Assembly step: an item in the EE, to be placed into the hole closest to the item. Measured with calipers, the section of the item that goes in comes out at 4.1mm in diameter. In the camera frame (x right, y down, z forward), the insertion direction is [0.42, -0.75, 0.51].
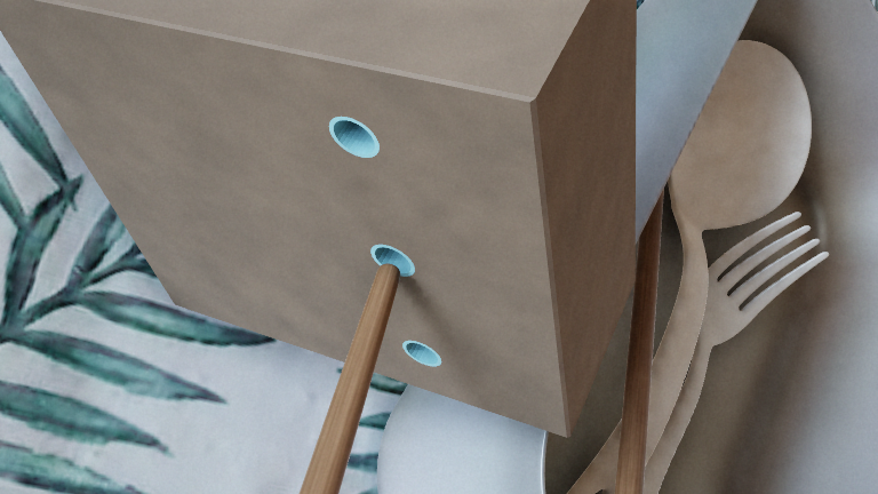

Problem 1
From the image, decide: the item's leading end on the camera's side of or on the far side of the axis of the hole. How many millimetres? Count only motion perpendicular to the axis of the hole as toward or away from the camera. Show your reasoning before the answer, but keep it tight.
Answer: Leading end at (390, 267), hole at (392, 260)
Gap along the axis ≈ 1.1 mm
Pushed straight in, it lands at (393, 262)
Its miss has a component of 1.2 px away from the camera
Scale that way ≈ 3.15 px/mm
Offset = 1.2 / 3.15 = 0.4 mm
Final answer: far side, 0.4 mm
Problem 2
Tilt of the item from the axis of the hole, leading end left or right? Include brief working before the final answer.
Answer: Leading end at (390, 267)
30 mm back along its center line: (336, 440)
If it were straight, that would be at (293, 434)
The difference has a component of 39.3 px right
At about 7.41 px/mm, that's 39.3 / 7.41 = 5.3 mm
Its rear end leans asin(5.3 / 30) = 10° that way, so its leading end points left
Final answer: left
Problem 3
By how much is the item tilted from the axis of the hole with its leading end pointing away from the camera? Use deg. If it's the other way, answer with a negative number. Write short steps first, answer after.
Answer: If it were straight, the item would be seen about 62° from end-on
It's seen about 53° from end-on
Its rear end leans 62 - 53 = 9° towards the camera, so its leading end points away from the camera
Final answer: 9
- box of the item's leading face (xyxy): [379, 260, 402, 275]
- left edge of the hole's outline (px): (375, 250)
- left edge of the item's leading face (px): (379, 263)
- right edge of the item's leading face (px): (401, 272)
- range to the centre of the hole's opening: 14.9 cm
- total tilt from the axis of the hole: 14 degrees
